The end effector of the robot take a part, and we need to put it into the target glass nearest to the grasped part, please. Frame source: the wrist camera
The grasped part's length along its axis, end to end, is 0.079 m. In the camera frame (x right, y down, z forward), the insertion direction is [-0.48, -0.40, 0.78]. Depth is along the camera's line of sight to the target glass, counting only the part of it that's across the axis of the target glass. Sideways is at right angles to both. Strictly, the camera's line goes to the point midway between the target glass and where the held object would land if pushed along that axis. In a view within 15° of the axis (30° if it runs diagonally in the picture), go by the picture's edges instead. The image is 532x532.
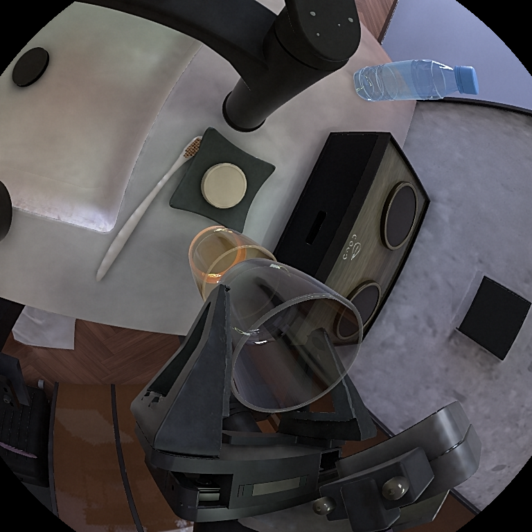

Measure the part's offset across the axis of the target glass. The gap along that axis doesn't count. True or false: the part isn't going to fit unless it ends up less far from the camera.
False
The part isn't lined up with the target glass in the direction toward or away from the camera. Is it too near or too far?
Too near
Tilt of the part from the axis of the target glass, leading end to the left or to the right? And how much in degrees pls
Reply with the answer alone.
2 degrees right
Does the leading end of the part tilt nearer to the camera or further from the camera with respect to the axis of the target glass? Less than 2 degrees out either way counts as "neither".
Further
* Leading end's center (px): [254, 297]
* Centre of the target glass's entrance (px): [243, 286]
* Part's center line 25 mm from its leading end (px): [265, 312]
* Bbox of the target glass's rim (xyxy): [204, 247, 278, 319]
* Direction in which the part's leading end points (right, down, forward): [-0.34, -0.27, 0.90]
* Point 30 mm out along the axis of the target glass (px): [260, 305]
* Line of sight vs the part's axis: 29 degrees
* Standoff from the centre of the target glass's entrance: 23.2 mm
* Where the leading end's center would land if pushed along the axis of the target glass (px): [242, 283]
